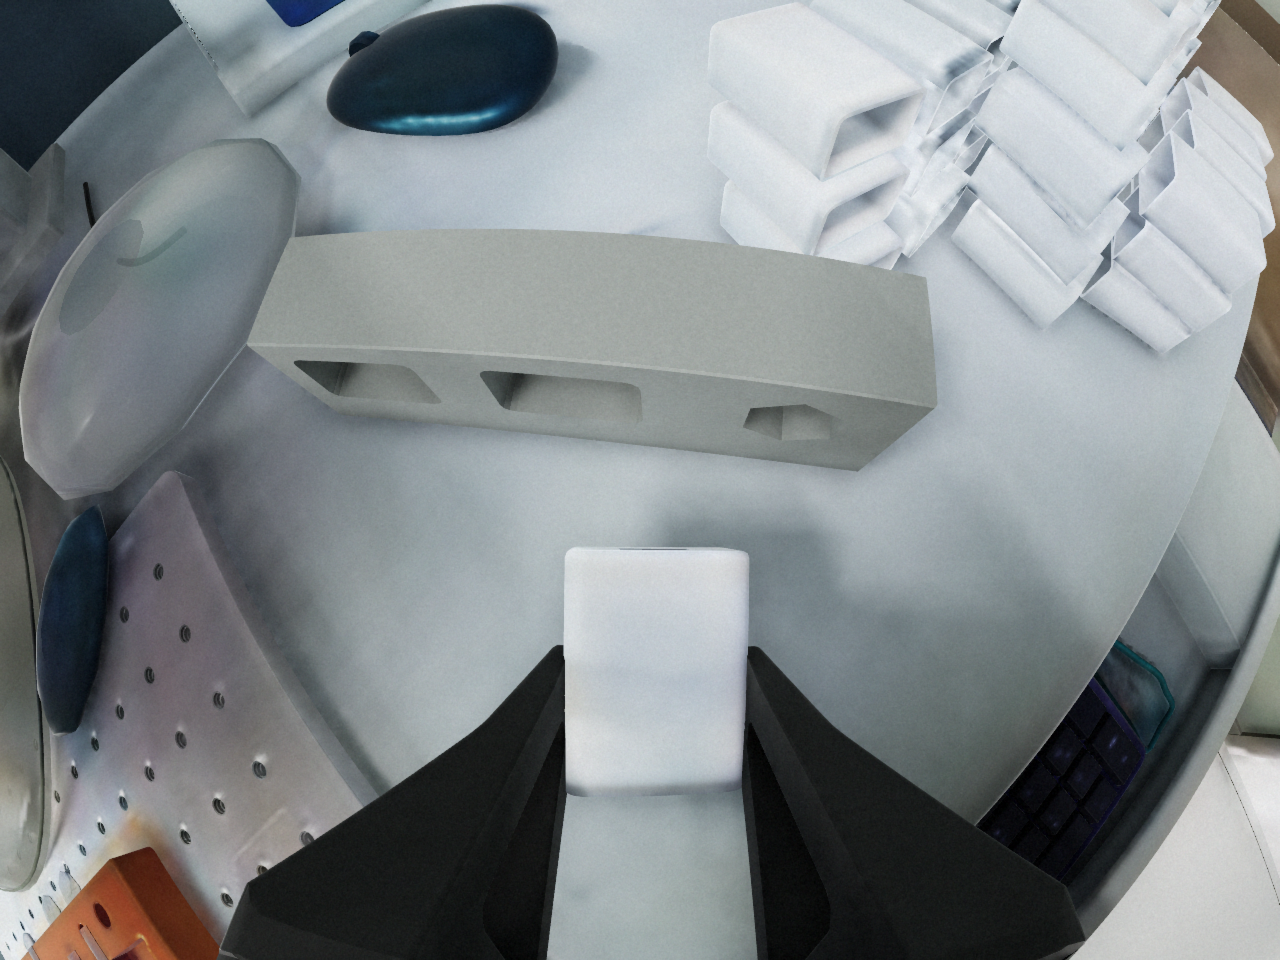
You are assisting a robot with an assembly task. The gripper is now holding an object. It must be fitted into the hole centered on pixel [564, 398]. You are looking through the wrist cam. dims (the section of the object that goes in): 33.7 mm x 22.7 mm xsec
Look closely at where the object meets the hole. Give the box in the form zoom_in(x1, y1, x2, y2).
zoom_in(300, 200, 1040, 940)
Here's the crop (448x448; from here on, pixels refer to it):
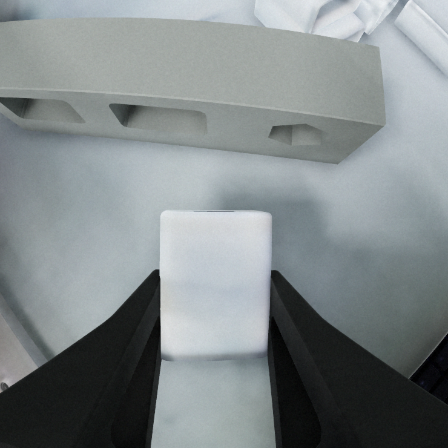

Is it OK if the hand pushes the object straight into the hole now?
No. Tilt the object's tail end 7° to the left and 9° nearer to the camera, pivoting on its leading end. Roll it 7° anticlockwise, as seen from its tail end. Shift the object 2.30 cm to the left and 1.21 cm further from the camera. Then slide it straight in.

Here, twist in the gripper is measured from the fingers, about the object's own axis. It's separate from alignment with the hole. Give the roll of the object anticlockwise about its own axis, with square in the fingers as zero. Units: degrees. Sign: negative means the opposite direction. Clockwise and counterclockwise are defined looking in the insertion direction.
-6

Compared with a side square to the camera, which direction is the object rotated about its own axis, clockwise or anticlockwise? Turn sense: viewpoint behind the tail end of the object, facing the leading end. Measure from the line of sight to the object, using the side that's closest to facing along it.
clockwise
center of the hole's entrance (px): [159, 120]
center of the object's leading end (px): [214, 211]
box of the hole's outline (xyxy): [106, 102, 207, 135]
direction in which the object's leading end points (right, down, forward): [0.01, -1.00, 0.08]
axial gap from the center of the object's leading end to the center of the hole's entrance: 3.22 cm
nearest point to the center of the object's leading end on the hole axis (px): [145, 205]
